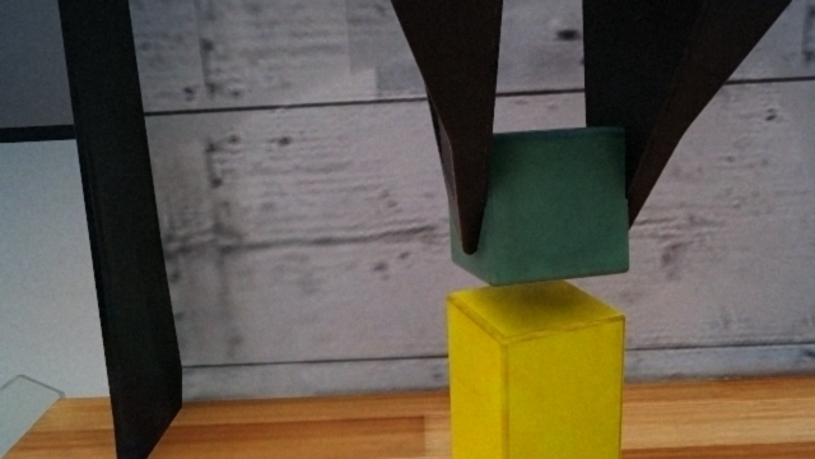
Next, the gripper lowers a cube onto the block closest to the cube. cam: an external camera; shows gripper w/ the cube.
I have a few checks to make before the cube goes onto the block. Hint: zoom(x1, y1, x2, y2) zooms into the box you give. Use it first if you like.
zoom(340, 30, 700, 390)
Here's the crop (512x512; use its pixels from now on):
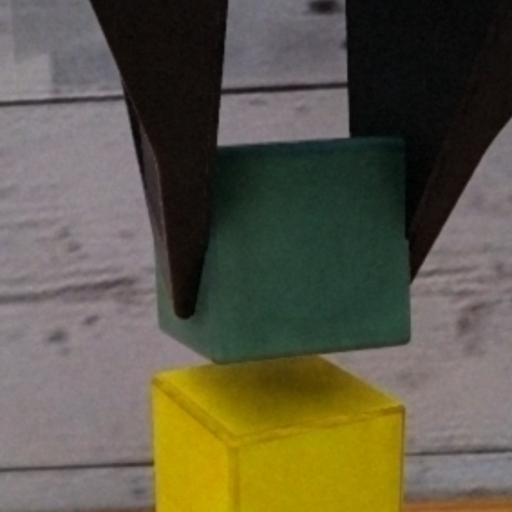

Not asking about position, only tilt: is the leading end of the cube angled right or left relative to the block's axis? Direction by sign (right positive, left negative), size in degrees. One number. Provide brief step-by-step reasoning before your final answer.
Leading end at x=276, y=339
20 mm back along its center line: x=271, y=205
If it were straight, that would be at x=276, y=208
The difference has a component of 4.7 px left
At about 6.95 px/mm, that's 4.7 / 6.95 = 0.7 mm
Its back end leans asin(0.7 / 20) = 2° that way, so its leading end points right
Answer: 2

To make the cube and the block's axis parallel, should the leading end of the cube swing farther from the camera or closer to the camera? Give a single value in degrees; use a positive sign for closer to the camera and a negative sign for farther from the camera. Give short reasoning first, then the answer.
If it were straight, the cube would be seen about 70° from end-on
It's seen about 79° from end-on
Its back end leans 79 - 70 = 9° farther from the camera, so its leading end points closer to the camera
Answer: -9

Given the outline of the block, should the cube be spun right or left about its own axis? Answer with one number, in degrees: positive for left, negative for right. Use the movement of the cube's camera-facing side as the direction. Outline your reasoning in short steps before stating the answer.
Across its leading end, its midline runs from x=182, y=349 to x=367, y=329
Matched to the block, that would run from x=187, y=351 to x=360, y=327
So it's rolled about 8° left
Answer: -8

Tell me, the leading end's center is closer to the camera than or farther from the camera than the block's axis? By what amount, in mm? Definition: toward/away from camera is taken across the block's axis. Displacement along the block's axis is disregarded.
0.1 mm closer

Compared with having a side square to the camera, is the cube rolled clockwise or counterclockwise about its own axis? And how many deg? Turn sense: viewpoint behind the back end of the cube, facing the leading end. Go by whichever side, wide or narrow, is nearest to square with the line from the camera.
21° counterclockwise

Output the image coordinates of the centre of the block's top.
x=271, y=386

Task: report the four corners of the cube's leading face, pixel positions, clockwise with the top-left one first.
x=157, y=333, x=327, y=315, x=414, y=346, x=213, y=368

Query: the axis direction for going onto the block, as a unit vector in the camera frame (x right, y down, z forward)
[0.05, 0.96, 0.28]

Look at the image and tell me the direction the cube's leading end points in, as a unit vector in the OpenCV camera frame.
[0.06, 0.99, 0.13]

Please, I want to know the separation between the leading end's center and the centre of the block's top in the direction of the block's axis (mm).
7.7

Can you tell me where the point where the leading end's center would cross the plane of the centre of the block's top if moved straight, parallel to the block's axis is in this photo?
x=277, y=387
